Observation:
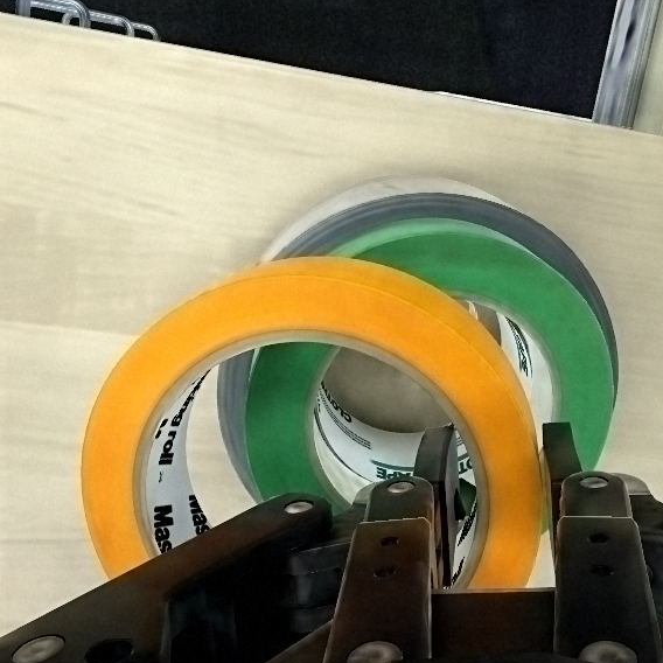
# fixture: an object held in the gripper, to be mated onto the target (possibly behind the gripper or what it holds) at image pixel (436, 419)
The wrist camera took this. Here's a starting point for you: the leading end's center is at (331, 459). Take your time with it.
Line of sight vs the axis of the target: 26°
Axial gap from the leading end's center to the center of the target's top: 34 mm
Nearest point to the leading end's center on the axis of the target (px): (455, 473)
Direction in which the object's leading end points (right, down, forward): [0.06, -0.21, 0.98]
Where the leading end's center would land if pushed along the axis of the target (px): (329, 405)
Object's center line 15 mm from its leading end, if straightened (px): (332, 489)
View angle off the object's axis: 29°
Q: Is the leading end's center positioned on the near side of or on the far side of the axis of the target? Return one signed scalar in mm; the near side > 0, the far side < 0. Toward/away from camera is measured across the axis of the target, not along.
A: +12
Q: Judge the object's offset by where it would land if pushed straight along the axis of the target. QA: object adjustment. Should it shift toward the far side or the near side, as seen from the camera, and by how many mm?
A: Far side, 12 mm
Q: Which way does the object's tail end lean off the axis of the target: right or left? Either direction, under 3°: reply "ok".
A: Left
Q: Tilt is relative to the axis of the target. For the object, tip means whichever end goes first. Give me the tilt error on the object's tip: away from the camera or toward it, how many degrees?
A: Away from the camera, 4°
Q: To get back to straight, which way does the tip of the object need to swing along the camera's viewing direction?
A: Toward the camera
